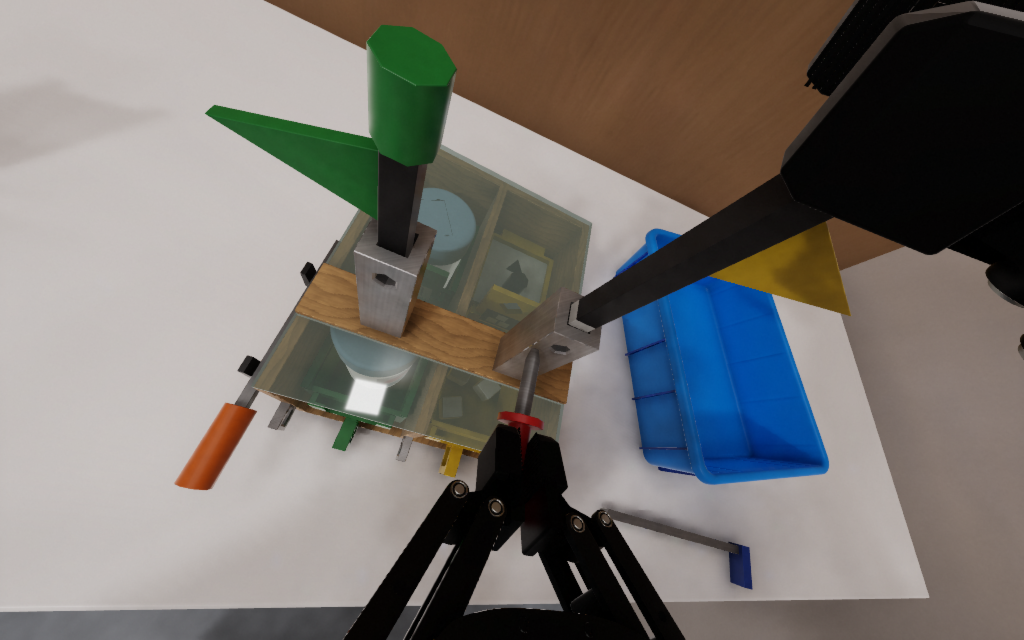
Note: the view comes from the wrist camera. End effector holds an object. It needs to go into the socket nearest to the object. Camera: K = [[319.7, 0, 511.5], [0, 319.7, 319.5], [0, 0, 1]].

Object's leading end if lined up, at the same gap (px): (559, 352)
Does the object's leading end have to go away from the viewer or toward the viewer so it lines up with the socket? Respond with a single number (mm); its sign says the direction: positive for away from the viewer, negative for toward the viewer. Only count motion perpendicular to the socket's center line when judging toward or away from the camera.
-1.4
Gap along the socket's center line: 1.4 mm
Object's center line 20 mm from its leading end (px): (525, 398)
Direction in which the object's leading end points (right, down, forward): [0.21, -0.89, 0.40]
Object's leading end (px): (534, 349)
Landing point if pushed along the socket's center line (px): (535, 346)
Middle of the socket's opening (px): (560, 349)
